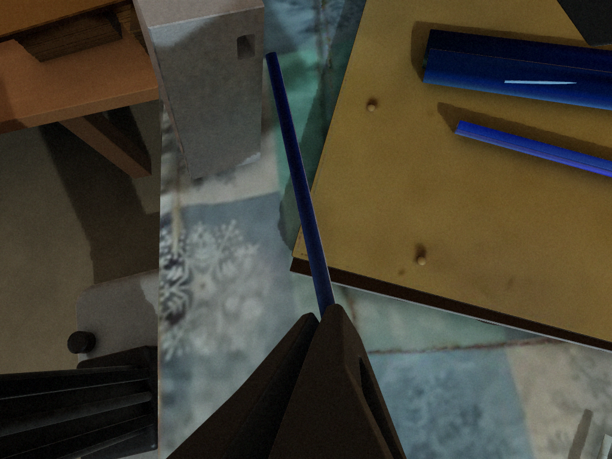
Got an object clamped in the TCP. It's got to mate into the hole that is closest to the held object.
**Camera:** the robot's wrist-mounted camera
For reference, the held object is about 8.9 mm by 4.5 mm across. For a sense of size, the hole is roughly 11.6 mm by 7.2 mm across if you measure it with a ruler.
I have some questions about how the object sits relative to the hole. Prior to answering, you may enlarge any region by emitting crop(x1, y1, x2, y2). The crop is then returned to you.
crop(190, 0, 330, 140)
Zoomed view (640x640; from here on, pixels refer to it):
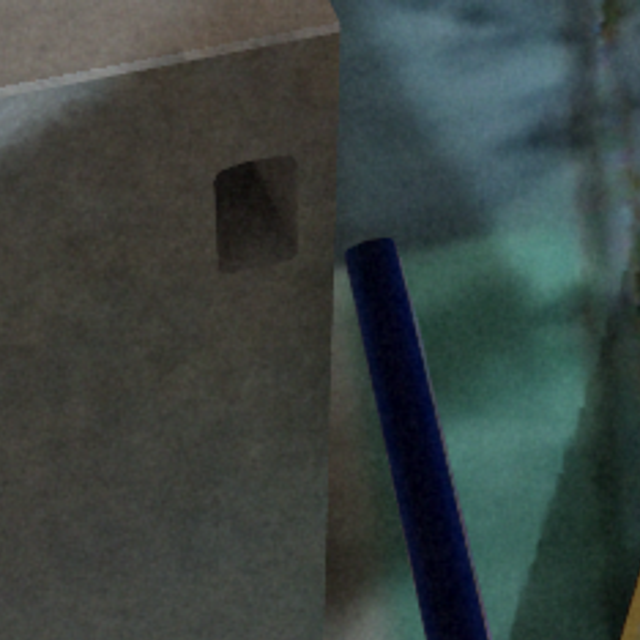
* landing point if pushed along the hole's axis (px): [354, 229]
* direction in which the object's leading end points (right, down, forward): [-0.19, -0.86, 0.47]
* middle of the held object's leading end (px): [379, 281]

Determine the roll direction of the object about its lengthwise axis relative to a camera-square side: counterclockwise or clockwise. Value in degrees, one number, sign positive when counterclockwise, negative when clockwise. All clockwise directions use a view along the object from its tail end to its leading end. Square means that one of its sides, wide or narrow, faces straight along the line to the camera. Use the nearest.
4
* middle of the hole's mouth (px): [256, 215]
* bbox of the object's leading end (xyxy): [340, 231, 416, 329]

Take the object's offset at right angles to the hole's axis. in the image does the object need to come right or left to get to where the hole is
left

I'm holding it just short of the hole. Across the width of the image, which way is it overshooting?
To the right.

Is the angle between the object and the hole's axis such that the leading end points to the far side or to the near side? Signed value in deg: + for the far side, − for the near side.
11

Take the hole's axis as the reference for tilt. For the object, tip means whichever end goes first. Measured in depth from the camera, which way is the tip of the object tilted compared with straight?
Away from the camera
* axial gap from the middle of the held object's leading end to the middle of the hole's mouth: 6.1 mm

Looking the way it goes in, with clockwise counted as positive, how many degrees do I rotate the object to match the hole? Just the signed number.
+15

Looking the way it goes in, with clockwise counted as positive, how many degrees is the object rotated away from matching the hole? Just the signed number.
-15

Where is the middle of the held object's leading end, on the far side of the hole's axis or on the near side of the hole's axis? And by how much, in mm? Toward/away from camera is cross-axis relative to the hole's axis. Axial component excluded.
far side, 6.6 mm

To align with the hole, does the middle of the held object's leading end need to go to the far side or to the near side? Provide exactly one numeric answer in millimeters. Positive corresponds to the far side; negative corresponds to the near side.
-6.6
